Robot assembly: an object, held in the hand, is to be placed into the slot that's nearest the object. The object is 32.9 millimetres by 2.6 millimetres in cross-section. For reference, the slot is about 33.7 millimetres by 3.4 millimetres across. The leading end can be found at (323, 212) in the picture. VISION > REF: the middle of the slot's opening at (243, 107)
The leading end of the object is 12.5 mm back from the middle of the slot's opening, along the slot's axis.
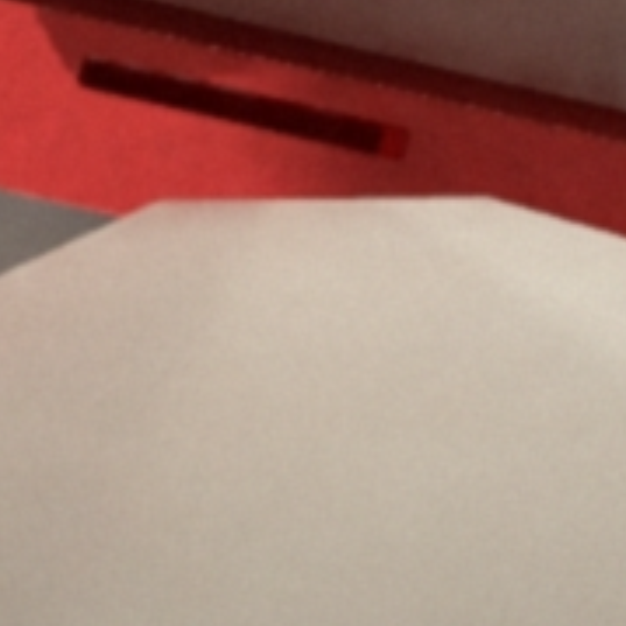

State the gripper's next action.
Swing the object's tail end 3° to the right, pivoting on its leading end. Roll it 14° clockwise, as seen from its tail end. Move the object 7.1 mm to the left and 10.1 mm toward the top of the picture. Then guide it straight in.
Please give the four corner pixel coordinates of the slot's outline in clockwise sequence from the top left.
(82, 52), (411, 128), (404, 161), (75, 85)
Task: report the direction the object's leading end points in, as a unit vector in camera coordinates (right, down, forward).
[0.01, 0.00, 1.00]
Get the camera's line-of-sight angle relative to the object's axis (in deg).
1°
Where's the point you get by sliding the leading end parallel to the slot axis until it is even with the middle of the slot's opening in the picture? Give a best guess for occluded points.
(315, 209)
